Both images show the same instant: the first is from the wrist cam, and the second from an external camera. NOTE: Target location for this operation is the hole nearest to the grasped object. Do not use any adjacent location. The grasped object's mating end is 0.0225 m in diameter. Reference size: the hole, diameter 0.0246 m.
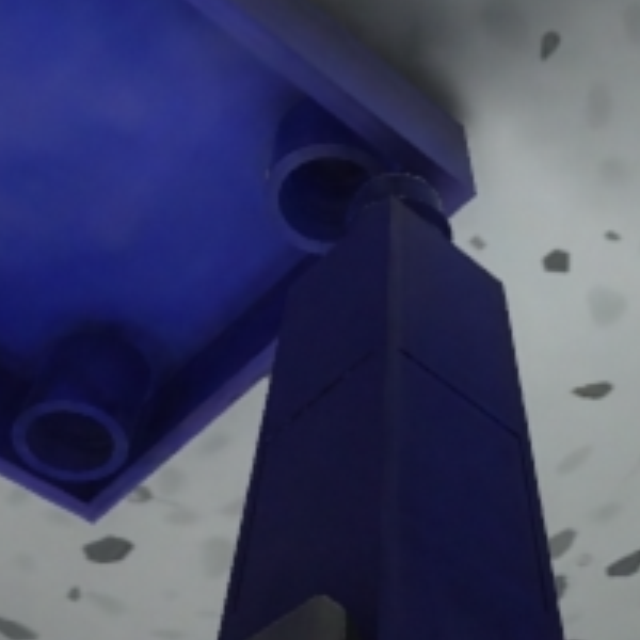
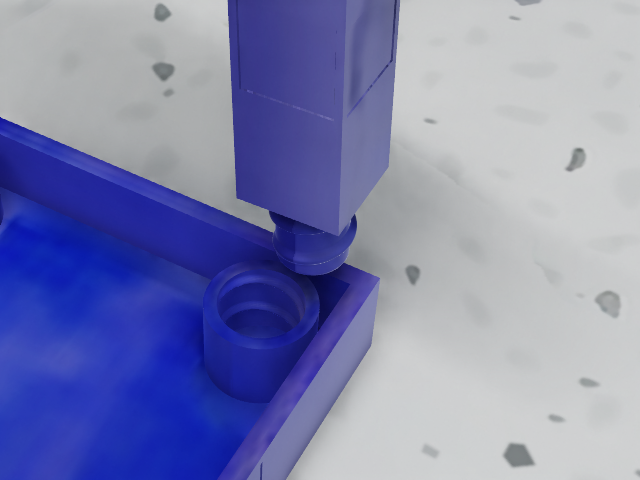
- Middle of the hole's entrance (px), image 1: x=330, y=201
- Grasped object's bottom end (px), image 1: x=396, y=210
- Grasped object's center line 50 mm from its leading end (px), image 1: x=393, y=382
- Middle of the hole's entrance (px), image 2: x=261, y=303
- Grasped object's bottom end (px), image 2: x=312, y=249
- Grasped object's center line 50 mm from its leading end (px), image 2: x=314, y=109
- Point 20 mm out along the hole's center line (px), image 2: x=262, y=255
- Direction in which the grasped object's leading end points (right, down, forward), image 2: [-0.01, 0.70, 0.71]
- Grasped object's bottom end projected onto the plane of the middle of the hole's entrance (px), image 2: x=310, y=277
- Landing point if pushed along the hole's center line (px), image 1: x=395, y=179
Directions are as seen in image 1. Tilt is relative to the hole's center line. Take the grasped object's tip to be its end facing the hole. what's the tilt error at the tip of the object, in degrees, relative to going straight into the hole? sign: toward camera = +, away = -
-2.5°
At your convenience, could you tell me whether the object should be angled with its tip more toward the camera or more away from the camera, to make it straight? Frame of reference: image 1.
Toward
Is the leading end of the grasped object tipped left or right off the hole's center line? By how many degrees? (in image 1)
Right, 1.7°
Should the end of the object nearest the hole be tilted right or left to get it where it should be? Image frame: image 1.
left
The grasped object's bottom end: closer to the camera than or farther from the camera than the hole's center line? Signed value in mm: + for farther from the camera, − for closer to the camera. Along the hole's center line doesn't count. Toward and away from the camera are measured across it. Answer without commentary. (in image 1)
-7
